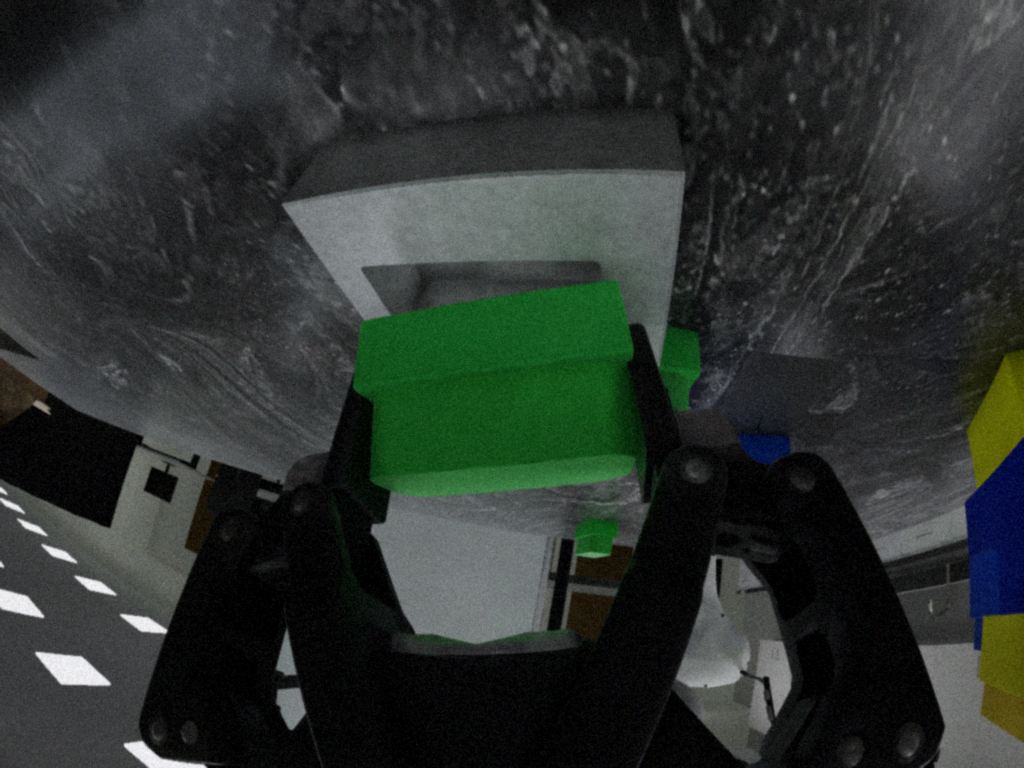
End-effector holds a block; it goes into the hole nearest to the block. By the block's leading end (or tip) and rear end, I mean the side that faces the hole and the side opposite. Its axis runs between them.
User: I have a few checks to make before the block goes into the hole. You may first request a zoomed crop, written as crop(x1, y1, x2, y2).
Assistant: crop(250, 150, 740, 640)
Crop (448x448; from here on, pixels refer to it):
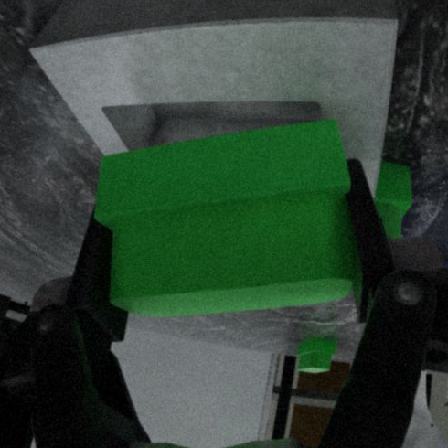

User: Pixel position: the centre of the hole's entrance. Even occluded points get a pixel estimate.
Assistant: (214, 139)

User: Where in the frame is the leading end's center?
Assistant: (225, 166)

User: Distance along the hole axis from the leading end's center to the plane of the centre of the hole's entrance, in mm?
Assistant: 10.2 mm

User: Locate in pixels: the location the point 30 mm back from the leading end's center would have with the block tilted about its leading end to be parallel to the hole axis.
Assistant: (202, 265)

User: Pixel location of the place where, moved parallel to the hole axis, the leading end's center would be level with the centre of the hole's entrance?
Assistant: (231, 138)

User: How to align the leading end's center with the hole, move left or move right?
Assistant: Left

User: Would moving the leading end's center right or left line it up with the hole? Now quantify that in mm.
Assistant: Left, 5.0 mm

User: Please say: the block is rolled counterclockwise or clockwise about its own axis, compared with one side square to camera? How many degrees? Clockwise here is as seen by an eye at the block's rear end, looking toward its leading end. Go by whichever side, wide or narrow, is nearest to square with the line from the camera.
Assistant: Counterclockwise, 11.0°

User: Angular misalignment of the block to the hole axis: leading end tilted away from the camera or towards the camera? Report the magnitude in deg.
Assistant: Towards, 0.7°

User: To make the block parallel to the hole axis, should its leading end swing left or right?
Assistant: Right

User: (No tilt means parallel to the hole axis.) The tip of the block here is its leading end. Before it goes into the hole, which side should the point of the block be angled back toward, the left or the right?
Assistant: It should be angled back toward the right.

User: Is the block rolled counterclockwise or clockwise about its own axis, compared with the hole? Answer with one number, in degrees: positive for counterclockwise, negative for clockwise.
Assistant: -0.7

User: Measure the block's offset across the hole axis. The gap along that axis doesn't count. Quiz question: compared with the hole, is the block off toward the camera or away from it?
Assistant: Toward it
